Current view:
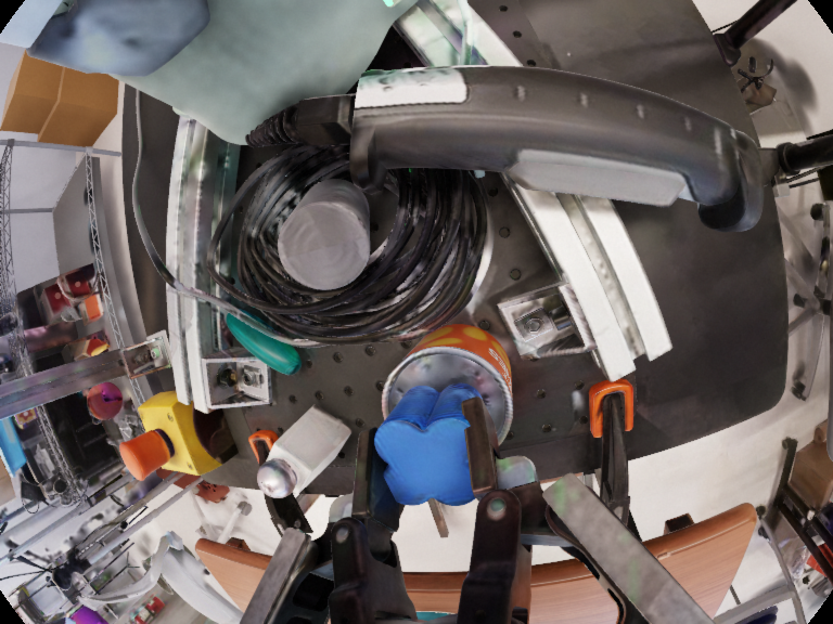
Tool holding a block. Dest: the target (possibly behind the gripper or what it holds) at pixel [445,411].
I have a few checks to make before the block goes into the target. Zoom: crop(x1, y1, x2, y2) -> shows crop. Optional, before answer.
crop(360, 320, 580, 540)
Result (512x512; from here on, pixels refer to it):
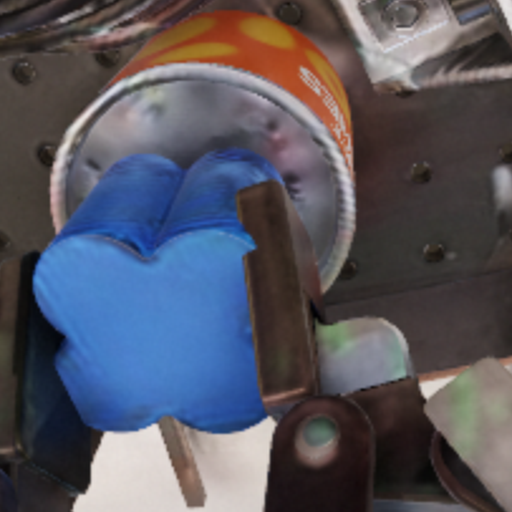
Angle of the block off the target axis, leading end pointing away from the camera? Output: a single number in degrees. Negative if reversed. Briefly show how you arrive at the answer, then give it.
Leading end at (194, 238)
30 mm back along its center line: (168, 310)
If it were straight, that would be at (164, 322)
The difference has a component of 12.4 px towards the camera
At about 4.91 px/mm, that's 12.4 / 4.91 = 2.5 mm
Its tail end leans asin(2.5 / 30) = 5° that way, so its leading end points away from the camera
Answer: 5
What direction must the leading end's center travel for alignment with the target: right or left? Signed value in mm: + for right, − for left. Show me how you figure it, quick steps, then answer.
Leading end at (194, 238), target at (198, 213)
Gap along the axis ≈ 9.5 mm
Pushed straight in, it lands at (201, 217)
Its miss has a component of 4.6 px right
Scale that way ≈ 4.83 px/mm
Offset = 4.6 / 4.83 = 1.0 mm
Answer: -1.0
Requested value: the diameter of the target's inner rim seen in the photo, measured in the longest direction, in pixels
275 px
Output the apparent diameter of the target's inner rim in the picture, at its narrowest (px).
243 px
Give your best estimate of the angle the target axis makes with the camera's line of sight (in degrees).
28 degrees
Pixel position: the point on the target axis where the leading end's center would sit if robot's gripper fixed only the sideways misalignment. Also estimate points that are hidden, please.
(190, 234)
